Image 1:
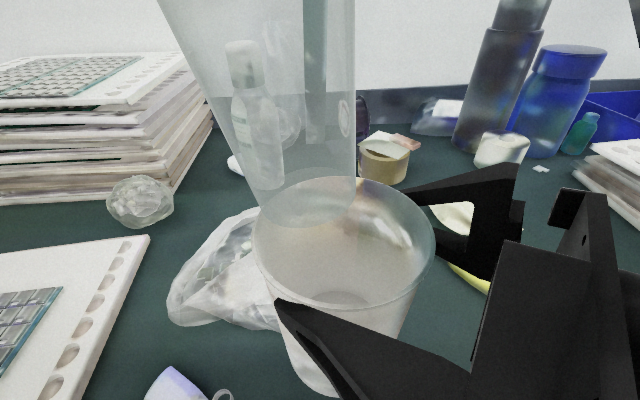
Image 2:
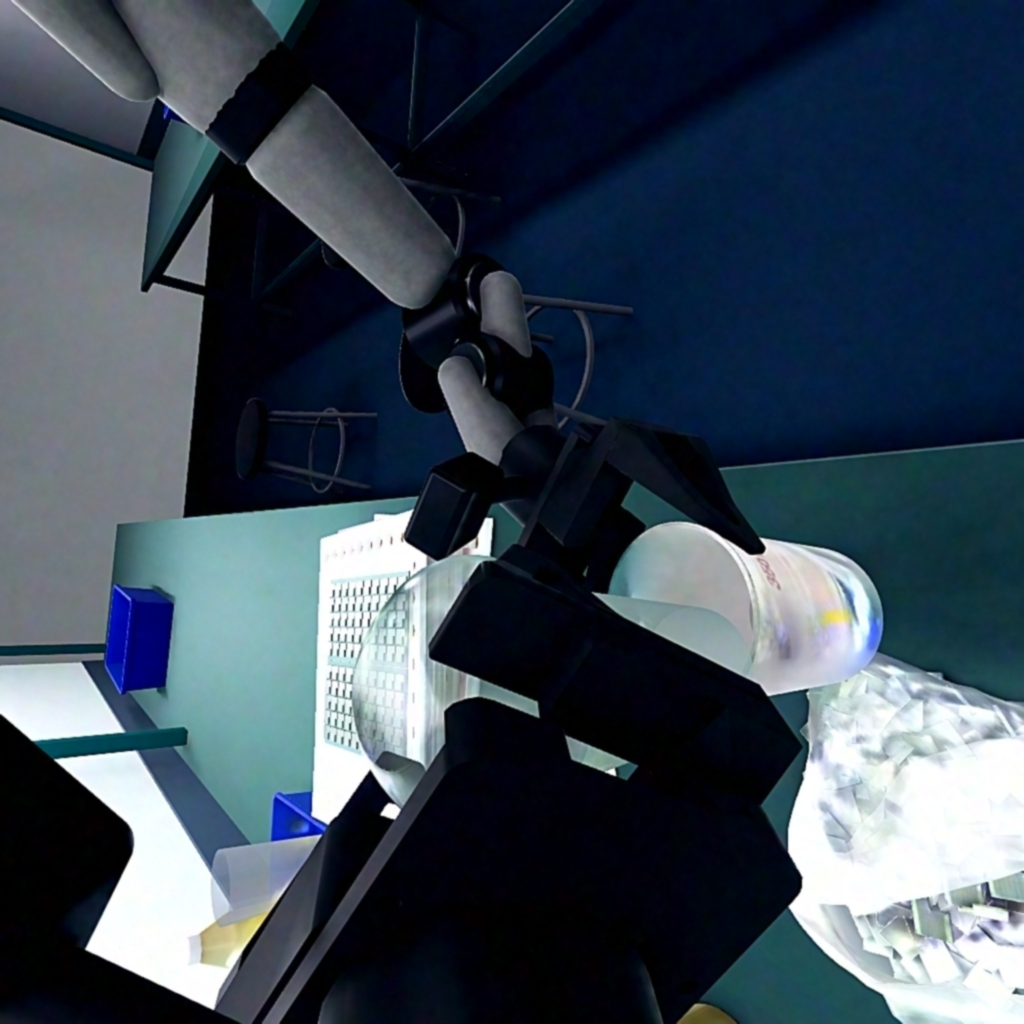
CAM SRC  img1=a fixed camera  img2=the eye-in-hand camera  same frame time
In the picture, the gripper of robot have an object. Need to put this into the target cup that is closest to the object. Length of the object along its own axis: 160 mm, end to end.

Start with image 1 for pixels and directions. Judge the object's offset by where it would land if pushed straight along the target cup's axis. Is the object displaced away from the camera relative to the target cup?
Yes

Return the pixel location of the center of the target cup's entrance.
x=341, y=225

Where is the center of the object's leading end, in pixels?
x=307, y=193

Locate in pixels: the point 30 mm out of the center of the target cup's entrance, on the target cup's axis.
x=342, y=174

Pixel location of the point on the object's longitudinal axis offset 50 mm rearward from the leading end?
x=286, y=102

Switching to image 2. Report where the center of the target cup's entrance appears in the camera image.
x=673, y=615

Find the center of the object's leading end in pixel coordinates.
x=696, y=667

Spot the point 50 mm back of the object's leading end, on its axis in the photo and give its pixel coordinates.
x=628, y=674

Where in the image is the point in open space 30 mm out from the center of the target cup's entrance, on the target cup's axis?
x=628, y=616

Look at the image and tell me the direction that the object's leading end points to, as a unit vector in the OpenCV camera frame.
[0.71, 0.10, 0.69]

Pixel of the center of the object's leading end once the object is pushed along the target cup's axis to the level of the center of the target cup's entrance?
x=702, y=666

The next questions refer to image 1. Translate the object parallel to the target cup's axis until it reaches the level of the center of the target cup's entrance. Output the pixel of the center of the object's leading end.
x=308, y=199
